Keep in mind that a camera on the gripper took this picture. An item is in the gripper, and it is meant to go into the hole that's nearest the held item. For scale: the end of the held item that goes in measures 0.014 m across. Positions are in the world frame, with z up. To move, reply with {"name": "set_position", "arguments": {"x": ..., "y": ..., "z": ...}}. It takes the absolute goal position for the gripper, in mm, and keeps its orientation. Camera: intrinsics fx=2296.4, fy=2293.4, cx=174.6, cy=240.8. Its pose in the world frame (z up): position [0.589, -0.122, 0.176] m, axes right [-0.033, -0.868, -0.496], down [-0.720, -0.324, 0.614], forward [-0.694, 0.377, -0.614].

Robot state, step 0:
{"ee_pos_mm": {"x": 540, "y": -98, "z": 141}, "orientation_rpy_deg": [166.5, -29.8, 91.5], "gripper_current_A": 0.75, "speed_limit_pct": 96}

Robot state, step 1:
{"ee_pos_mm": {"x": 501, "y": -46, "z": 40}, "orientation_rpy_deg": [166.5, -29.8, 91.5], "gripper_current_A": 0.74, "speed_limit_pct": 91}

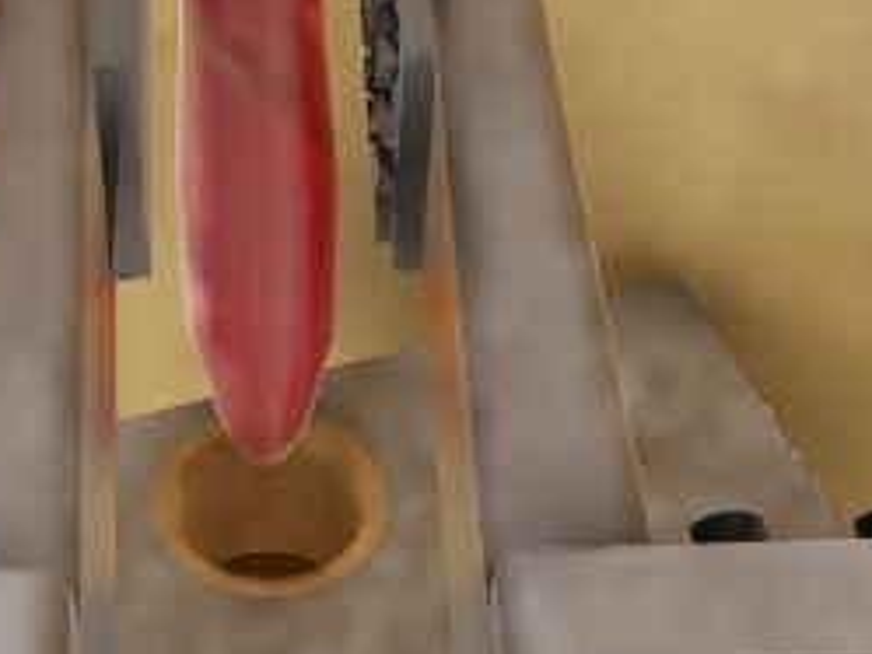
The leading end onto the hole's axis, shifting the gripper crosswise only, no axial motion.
{"name": "set_position", "arguments": {"x": 501, "y": -47, "z": 42}}

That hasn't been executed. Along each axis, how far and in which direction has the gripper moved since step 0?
{"x": -39, "y": 52, "z": -101}

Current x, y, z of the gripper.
{"x": 501, "y": -46, "z": 40}

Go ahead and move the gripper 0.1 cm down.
{"name": "set_position", "arguments": {"x": 501, "y": -46, "z": 39}}
